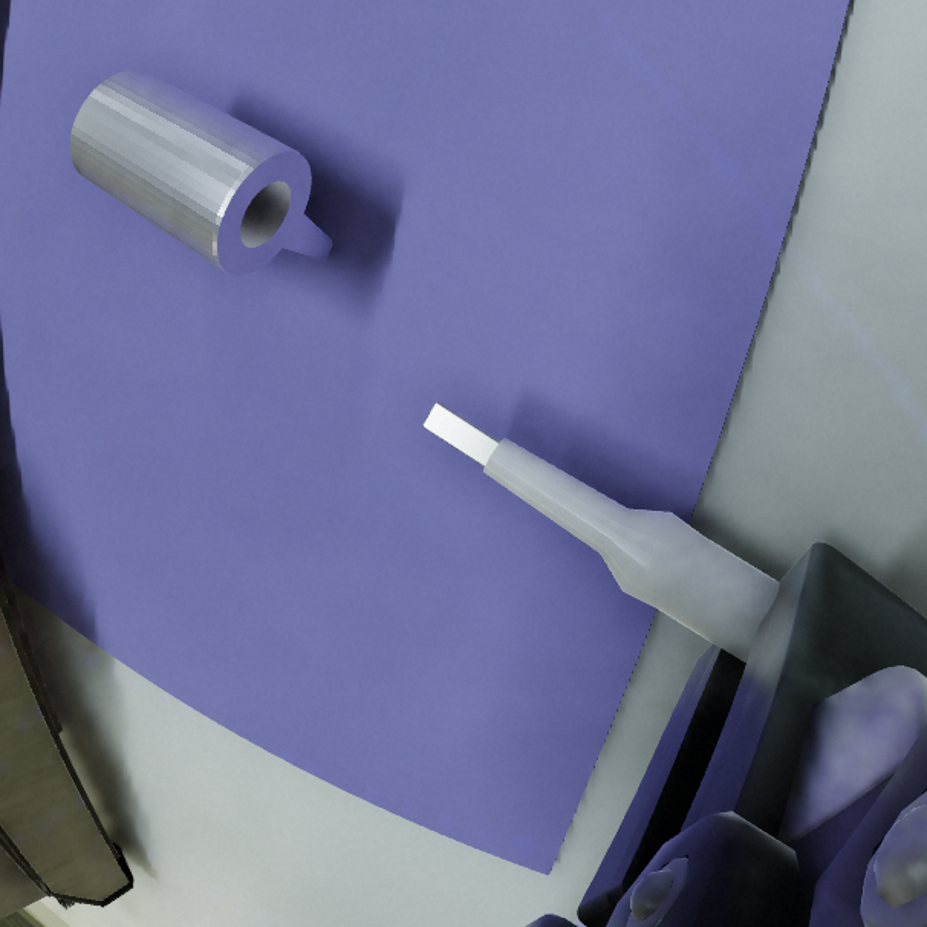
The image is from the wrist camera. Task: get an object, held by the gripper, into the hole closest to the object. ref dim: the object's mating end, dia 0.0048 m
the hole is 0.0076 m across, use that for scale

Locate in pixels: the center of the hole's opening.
(266, 214)

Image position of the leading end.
(430, 413)

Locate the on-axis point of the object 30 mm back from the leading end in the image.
(682, 573)

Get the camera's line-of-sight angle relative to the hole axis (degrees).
57 deg

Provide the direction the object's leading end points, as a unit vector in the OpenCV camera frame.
[-0.84, -0.53, 0.02]

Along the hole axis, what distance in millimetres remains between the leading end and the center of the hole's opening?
25.2 mm

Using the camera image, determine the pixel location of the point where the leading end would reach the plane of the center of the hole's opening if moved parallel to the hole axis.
(247, 294)

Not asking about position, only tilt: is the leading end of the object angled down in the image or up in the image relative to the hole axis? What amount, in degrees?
0 deg

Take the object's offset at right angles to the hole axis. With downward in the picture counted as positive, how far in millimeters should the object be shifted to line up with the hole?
-8.2 mm

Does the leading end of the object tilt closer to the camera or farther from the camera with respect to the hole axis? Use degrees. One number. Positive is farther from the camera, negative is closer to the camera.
1

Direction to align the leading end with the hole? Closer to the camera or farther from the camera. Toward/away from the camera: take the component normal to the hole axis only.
closer

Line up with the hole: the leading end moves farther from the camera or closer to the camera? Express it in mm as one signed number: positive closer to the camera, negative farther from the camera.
5.8

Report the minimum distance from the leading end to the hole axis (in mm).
10.0 mm
